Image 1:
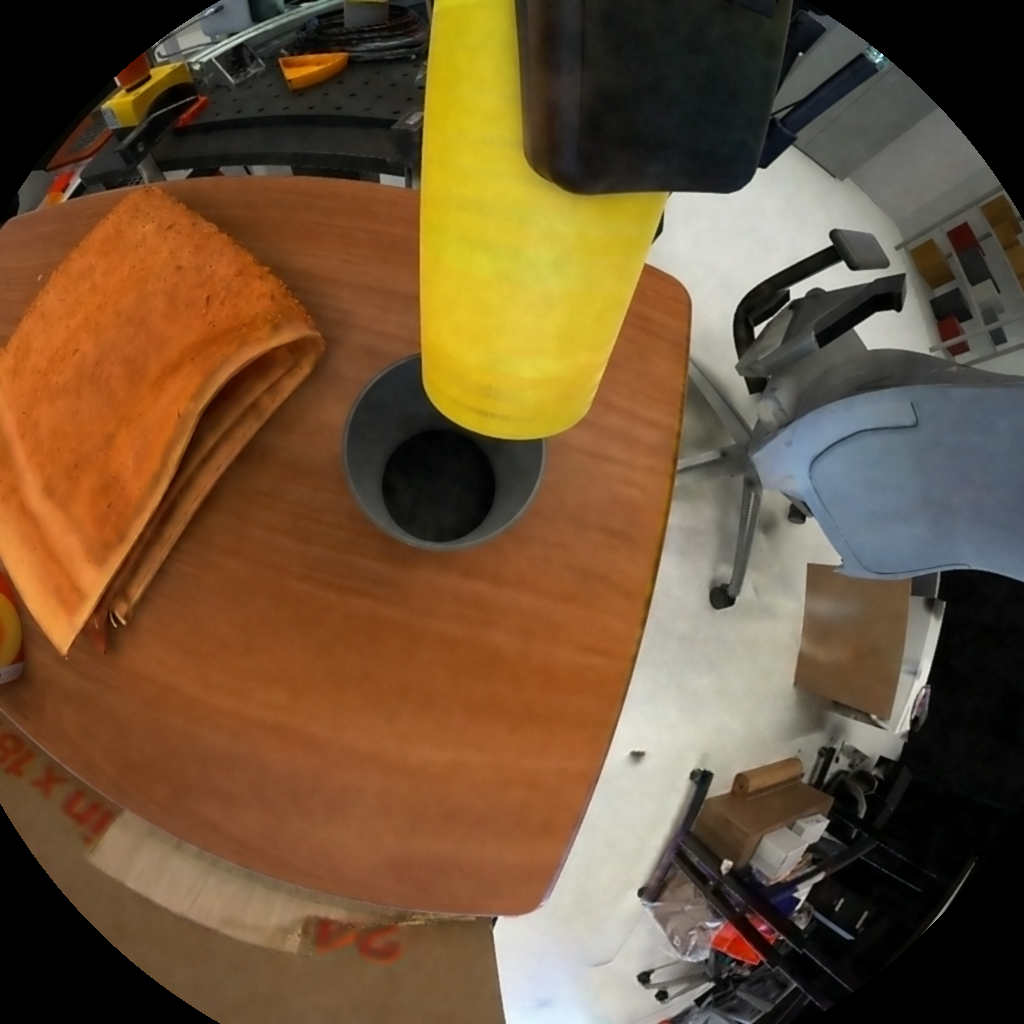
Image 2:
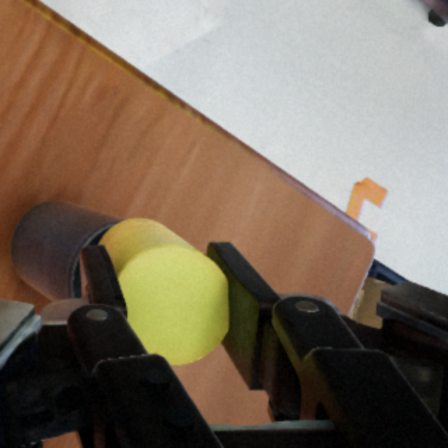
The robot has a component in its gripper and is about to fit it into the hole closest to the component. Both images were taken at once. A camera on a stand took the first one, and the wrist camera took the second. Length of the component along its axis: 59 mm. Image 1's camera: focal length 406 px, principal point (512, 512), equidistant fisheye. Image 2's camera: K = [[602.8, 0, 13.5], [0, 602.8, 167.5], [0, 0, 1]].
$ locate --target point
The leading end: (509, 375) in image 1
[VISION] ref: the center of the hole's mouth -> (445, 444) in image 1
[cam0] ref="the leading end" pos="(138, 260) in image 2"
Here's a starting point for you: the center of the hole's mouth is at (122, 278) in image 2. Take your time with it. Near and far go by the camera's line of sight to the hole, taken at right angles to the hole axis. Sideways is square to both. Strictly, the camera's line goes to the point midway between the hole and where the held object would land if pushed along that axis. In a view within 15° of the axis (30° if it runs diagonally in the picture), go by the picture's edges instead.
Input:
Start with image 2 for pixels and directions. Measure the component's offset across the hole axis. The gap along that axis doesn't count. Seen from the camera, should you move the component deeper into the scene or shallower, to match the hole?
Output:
Deeper

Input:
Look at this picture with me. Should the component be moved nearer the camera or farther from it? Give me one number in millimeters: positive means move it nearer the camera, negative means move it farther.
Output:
-9.9 mm

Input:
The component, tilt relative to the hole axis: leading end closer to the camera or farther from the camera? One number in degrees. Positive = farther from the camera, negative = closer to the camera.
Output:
+25

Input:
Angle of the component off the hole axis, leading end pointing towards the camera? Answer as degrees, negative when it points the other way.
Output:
-25
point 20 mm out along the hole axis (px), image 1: (450, 414)
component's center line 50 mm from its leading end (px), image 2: (165, 296)
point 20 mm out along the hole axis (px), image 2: (153, 293)
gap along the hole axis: 18.5 mm
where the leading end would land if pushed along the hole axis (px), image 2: (110, 249)
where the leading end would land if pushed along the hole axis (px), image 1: (492, 409)

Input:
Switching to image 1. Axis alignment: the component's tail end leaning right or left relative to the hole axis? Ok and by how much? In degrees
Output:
left, 10 deg

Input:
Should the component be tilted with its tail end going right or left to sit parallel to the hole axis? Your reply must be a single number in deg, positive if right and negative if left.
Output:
+10

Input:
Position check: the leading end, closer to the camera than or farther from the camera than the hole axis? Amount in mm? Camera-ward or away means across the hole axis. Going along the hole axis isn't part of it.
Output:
farther, 10.7 mm
